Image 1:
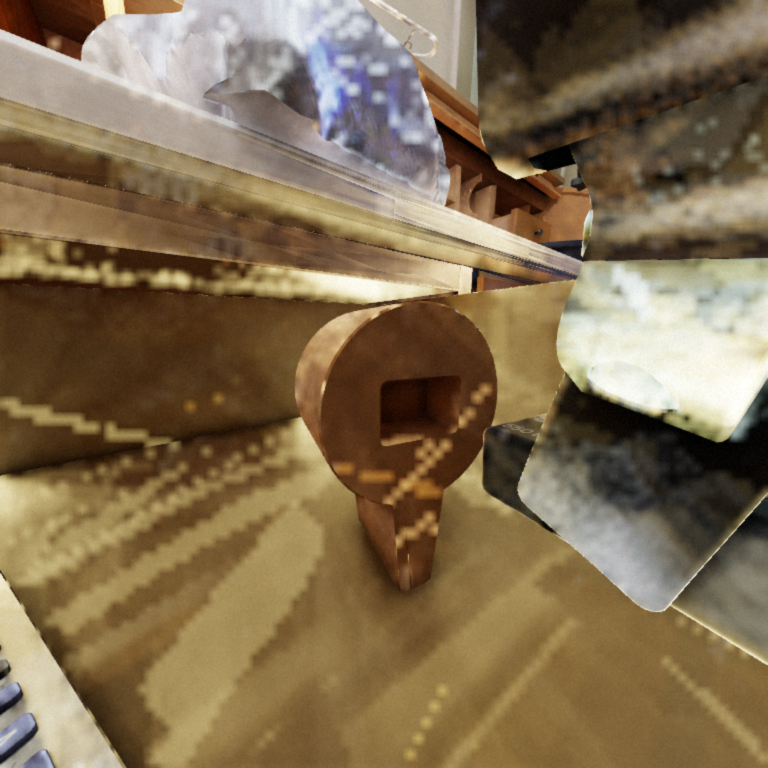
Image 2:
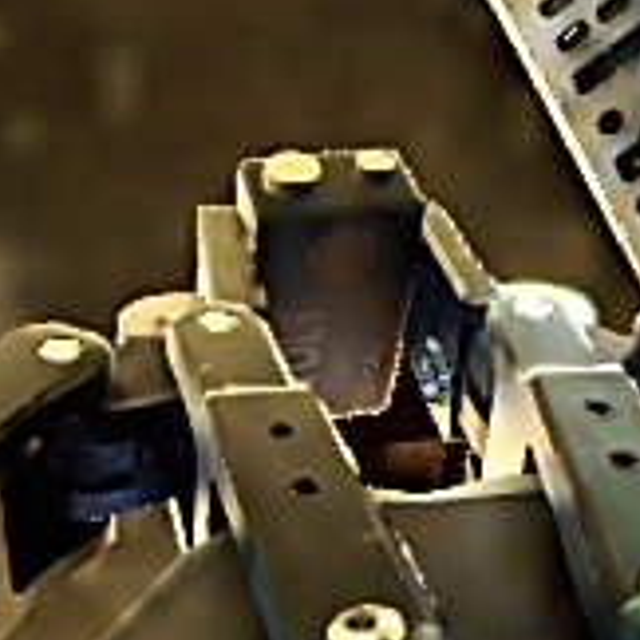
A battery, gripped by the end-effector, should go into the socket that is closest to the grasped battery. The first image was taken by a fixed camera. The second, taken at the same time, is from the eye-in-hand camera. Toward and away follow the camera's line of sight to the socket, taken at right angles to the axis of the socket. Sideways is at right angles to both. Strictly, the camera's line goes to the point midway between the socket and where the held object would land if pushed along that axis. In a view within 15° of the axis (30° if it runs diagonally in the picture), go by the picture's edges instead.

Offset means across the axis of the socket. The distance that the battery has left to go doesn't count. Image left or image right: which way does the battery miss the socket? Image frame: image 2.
Image left
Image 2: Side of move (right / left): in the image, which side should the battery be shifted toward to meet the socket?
Right
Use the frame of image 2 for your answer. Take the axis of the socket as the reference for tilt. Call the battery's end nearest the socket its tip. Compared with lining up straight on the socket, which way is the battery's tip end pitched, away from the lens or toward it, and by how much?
Away from the lens, 3°
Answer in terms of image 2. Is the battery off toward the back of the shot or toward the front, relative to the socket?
Toward the back
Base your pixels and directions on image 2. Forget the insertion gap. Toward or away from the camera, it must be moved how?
Toward the camera
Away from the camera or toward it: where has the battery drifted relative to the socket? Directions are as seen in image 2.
Away from it
